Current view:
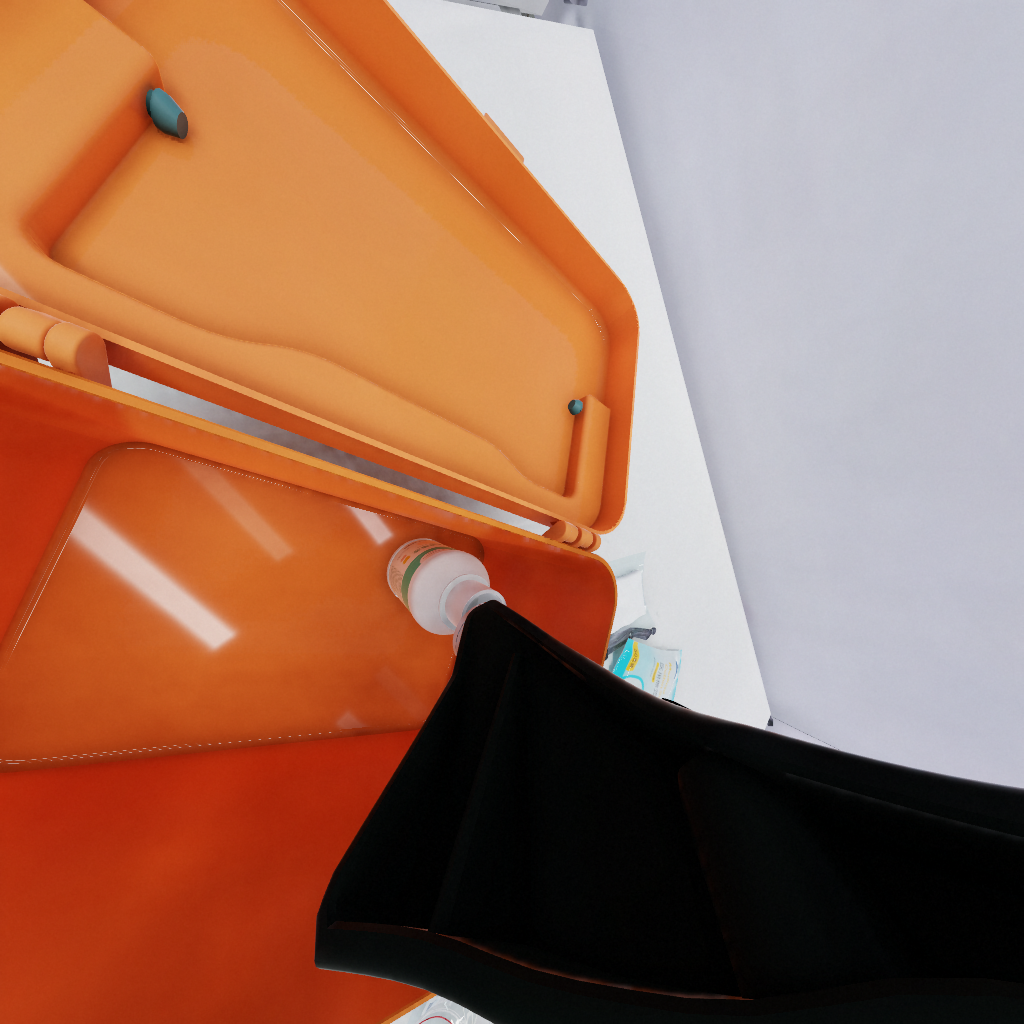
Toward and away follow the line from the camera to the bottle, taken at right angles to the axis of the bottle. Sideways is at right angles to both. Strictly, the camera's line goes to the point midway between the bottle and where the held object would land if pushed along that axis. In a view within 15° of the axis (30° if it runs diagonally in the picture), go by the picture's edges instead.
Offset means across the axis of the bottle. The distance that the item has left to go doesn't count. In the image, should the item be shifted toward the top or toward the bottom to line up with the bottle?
Toward the top
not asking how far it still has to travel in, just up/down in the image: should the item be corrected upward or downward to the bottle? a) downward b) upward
b
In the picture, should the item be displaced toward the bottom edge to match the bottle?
No
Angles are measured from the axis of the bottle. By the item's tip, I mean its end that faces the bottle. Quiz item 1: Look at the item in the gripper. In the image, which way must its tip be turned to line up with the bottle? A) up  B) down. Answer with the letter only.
B
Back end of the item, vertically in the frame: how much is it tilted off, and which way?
5°, down
